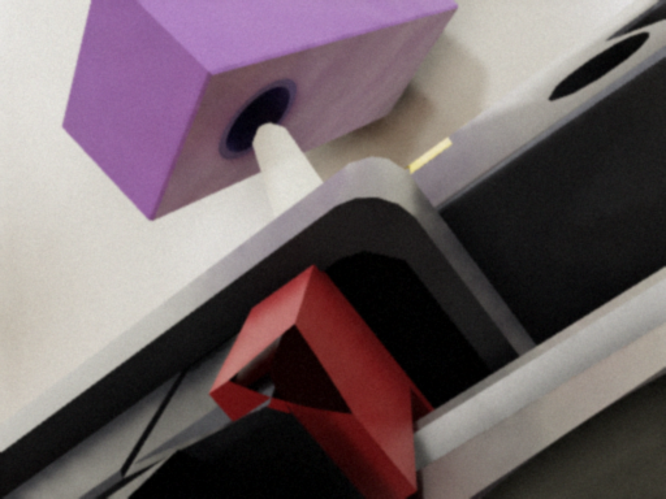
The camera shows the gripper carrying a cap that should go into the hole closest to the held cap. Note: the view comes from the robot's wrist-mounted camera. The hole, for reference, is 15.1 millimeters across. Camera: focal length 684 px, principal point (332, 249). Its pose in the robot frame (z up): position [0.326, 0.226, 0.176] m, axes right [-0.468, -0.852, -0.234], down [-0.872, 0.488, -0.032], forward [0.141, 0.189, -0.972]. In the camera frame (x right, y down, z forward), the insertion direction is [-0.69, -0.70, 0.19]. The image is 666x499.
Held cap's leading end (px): (264, 127)
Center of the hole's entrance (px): (258, 120)
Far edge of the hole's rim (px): (269, 131)
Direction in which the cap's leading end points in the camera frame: [-0.43, -0.87, 0.23]
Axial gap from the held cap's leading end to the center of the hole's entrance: 2.0 mm
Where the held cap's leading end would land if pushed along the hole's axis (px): (257, 120)
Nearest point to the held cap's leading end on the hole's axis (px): (266, 127)

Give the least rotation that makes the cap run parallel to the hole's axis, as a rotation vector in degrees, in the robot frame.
[2, -5, 17]

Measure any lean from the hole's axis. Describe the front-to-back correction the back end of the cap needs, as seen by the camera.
Leaning away from the camera

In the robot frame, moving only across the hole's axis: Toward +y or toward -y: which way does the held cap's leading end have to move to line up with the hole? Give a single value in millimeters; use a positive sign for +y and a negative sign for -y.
-0.1

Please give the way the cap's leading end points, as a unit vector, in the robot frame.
[1.00, -0.01, -0.09]

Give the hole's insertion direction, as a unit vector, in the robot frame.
[0.96, 0.29, 0.00]
